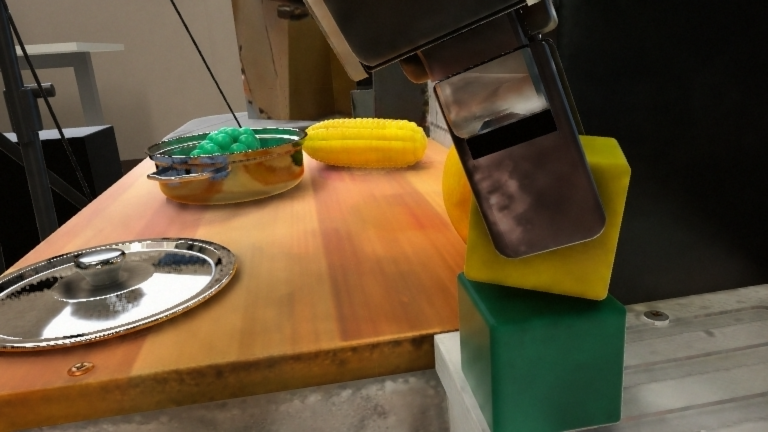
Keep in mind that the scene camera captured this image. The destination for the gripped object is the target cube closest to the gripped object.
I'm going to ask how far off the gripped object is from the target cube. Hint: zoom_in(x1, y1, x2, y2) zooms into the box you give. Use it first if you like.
zoom_in(370, 122, 680, 432)
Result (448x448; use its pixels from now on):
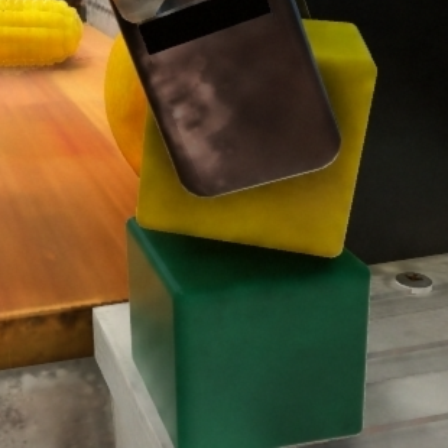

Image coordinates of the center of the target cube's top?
(238, 236)

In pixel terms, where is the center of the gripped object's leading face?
(237, 207)

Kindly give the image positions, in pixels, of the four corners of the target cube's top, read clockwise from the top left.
(124, 211), (285, 193), (376, 266), (177, 291)

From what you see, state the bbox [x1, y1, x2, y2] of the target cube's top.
[124, 193, 376, 291]

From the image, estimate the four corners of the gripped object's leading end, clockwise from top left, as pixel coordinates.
(157, 164), (329, 187), (341, 263), (132, 230)

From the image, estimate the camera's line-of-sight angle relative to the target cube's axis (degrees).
66°

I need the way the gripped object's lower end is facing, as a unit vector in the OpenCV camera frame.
[-0.03, 0.94, 0.33]

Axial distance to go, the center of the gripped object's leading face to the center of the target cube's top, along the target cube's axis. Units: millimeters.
2.9 mm

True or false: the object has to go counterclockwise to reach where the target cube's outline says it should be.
True.

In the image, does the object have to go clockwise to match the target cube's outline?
No.

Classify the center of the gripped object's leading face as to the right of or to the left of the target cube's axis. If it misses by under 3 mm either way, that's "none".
none

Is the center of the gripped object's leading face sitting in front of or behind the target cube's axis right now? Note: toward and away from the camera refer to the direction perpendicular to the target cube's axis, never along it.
behind

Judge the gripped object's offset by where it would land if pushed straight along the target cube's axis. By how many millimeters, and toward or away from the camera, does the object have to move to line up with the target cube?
5.0 mm toward the camera.

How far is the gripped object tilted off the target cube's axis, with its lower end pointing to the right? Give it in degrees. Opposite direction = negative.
-6

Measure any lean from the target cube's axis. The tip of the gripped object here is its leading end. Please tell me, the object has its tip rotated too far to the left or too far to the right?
Too far to the left.

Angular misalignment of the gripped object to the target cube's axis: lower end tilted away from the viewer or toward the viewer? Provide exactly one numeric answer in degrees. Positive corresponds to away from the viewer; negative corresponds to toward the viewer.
1

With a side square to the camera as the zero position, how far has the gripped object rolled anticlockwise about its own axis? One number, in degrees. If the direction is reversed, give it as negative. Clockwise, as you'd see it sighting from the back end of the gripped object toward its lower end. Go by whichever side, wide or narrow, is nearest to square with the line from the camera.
0
